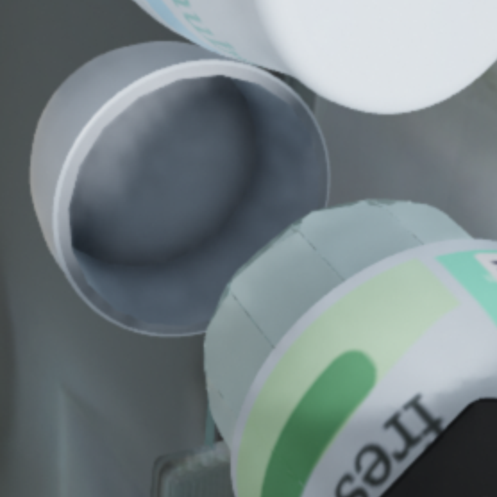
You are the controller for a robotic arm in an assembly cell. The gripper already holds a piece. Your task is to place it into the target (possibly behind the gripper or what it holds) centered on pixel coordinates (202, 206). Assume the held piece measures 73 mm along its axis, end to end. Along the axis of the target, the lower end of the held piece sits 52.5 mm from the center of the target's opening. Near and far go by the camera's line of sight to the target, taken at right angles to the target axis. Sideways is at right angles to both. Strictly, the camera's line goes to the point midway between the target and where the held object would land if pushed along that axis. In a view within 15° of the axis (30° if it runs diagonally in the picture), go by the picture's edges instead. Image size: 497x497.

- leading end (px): [347, 333]
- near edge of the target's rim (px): [108, 122]
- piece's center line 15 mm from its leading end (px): [394, 388]
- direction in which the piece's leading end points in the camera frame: [-0.53, -0.55, 0.65]
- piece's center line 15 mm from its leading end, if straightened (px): [402, 382]
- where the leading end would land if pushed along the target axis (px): [195, 197]
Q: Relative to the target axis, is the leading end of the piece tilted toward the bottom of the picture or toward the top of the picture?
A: up
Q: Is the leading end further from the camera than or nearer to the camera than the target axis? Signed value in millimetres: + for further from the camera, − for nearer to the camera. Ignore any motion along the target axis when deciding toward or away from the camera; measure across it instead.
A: -2.4
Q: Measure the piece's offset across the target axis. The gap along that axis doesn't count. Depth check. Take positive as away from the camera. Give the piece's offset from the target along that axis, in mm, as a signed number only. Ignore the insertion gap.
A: -2.4
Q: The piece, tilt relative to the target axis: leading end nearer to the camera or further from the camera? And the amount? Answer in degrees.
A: 1 degree further
